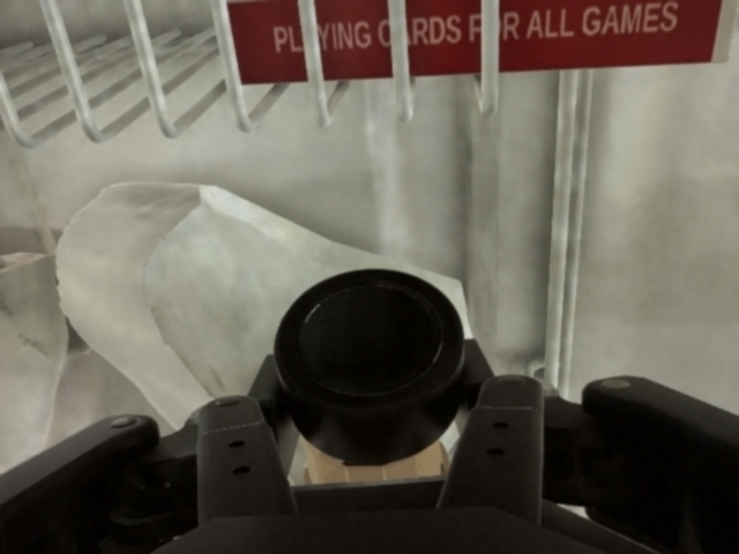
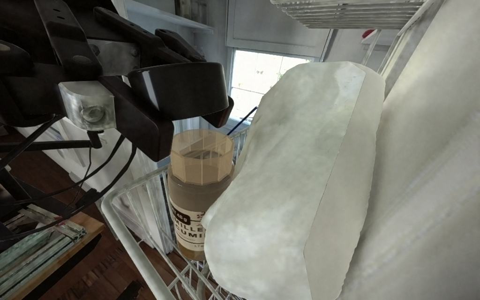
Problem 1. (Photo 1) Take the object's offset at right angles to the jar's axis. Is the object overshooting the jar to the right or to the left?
right
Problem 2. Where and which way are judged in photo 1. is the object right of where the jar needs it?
yes
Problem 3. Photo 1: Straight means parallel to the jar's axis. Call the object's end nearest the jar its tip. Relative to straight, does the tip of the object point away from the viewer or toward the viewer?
away
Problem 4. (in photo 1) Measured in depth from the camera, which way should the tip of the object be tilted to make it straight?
Toward the camera
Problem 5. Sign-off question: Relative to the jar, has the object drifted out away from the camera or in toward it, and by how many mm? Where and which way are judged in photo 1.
In toward the camera, 7.6 mm
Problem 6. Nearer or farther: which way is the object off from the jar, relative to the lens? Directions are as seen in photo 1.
Nearer
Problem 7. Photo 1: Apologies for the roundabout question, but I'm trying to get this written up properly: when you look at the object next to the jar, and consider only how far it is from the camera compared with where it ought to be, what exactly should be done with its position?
Move it farther from the camera
